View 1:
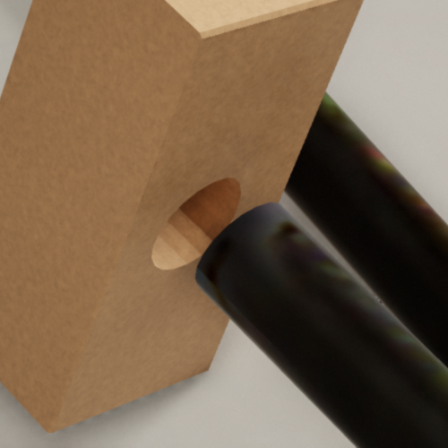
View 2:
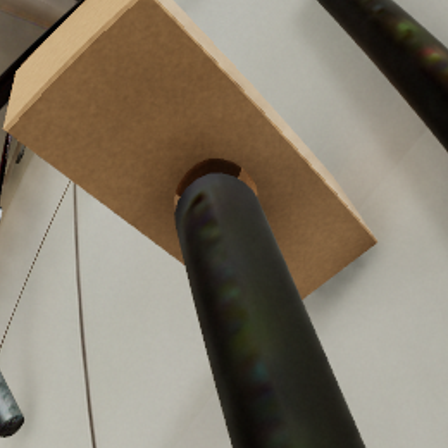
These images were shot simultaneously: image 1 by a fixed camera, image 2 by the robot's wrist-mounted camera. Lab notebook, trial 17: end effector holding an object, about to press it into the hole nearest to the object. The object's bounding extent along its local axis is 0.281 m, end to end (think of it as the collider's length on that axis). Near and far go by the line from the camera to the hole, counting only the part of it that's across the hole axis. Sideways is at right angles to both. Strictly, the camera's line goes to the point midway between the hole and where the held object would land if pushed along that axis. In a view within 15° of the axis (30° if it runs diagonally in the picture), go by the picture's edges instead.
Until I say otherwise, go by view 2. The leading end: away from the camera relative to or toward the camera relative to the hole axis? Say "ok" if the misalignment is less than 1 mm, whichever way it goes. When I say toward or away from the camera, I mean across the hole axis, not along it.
toward

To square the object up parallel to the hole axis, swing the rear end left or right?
right

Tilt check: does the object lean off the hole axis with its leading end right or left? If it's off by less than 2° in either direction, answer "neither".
neither
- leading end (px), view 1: [240, 245]
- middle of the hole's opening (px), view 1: [197, 223]
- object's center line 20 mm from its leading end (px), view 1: [318, 324]
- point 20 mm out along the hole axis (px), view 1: [276, 301]
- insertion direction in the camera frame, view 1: [-0.65, -0.62, 0.43]
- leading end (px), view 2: [215, 211]
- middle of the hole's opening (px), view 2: [214, 196]
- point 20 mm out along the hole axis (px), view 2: [235, 250]
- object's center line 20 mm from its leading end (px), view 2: [235, 272]
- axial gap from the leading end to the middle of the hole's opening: 9.2 mm
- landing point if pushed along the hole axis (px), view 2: [206, 188]
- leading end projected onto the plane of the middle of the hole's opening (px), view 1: [204, 210]

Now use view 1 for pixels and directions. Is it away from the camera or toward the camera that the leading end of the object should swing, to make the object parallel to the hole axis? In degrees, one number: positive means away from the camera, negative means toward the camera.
-1.5
